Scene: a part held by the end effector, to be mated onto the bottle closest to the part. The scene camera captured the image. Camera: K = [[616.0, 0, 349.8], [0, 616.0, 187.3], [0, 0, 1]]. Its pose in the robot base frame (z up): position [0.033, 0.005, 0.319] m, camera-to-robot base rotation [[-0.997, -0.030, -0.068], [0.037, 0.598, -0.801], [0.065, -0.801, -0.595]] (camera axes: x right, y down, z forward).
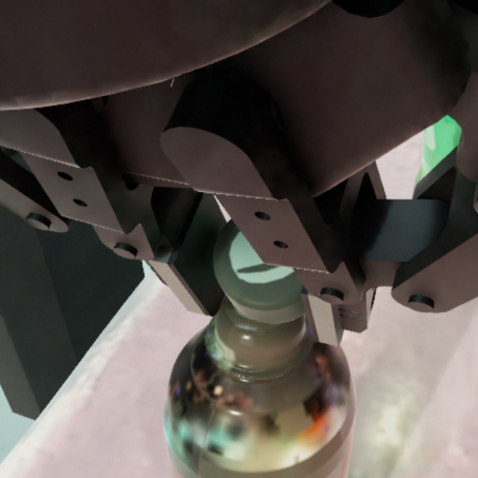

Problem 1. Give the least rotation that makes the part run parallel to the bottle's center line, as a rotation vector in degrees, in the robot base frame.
[25, -8, 0]
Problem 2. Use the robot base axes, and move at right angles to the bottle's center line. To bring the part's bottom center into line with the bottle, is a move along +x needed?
Yes
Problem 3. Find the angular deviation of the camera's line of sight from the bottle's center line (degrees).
43.0°
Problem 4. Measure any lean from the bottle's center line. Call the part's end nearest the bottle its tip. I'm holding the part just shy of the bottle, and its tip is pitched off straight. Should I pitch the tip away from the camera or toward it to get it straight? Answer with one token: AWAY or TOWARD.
TOWARD
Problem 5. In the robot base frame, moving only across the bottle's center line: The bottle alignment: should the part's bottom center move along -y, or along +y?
-y
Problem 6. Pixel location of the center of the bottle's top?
(260, 301)
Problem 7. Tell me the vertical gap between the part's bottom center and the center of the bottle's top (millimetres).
13.4 mm
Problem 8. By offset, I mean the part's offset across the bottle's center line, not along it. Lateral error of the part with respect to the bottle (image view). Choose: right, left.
Right
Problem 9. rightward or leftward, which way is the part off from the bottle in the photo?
rightward
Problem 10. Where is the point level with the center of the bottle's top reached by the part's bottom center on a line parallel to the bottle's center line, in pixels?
(277, 305)
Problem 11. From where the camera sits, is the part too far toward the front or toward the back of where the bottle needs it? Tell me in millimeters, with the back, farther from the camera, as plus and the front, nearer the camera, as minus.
-2.1 mm
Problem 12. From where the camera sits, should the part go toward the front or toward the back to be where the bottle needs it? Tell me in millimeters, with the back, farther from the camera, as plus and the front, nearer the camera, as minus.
+2.1 mm
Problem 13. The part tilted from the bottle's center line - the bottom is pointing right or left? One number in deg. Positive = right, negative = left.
10.1
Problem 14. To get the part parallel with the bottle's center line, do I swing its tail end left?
No
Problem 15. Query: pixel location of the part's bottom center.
(276, 272)
